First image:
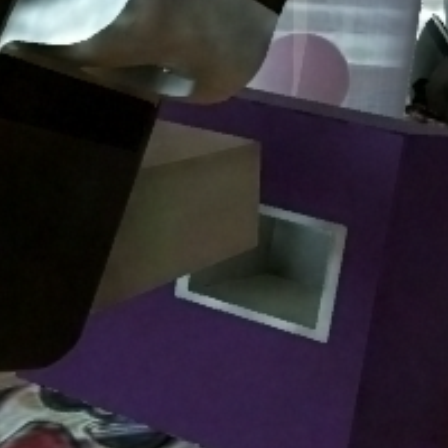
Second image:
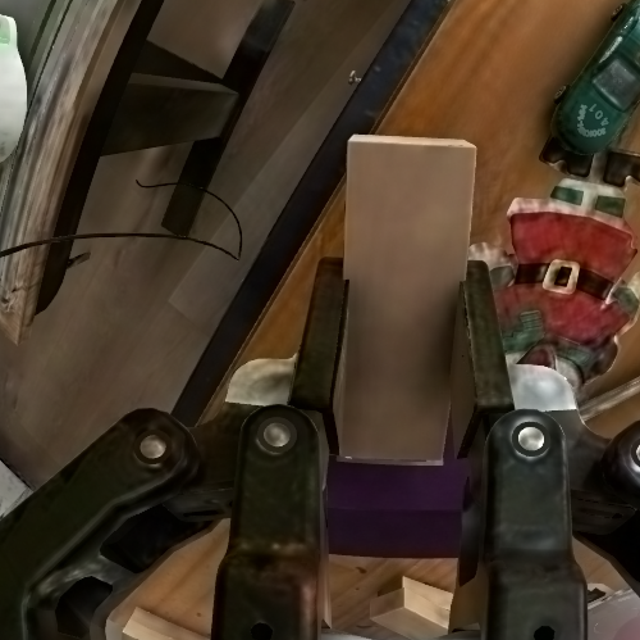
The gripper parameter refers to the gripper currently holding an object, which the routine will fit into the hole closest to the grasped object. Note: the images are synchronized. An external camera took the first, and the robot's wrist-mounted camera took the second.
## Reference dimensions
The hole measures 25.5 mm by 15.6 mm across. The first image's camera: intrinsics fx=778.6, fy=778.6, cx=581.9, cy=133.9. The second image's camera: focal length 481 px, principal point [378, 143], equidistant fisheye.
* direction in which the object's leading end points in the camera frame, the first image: [0.33, -0.16, 0.93]
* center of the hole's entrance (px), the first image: [257, 262]
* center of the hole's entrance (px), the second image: [390, 440]
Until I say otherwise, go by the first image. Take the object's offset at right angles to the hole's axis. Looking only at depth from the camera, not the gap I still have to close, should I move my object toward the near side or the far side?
Toward the far side.
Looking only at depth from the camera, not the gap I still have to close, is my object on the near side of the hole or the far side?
It's on the near side.
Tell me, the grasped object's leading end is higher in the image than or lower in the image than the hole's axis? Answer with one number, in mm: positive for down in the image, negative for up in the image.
-13.7
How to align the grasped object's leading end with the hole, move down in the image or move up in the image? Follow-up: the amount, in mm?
13.7 mm down
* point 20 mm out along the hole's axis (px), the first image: [156, 281]
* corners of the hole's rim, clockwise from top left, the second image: [349, 419], [432, 422], [434, 461], [345, 457]
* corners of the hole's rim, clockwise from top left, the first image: [202, 198], [333, 232], [315, 330], [186, 290]
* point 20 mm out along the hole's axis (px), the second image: [394, 396]
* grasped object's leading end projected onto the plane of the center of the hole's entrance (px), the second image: [387, 479]
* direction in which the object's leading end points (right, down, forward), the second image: [-0.05, 0.99, 0.10]
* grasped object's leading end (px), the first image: [188, 177]
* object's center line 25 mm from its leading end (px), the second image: [397, 359]
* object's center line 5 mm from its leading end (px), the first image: [158, 185]
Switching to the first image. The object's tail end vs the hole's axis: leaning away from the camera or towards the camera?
away
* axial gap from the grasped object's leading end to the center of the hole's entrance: 18.0 mm
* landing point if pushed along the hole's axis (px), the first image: [275, 174]
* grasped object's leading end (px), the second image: [390, 440]
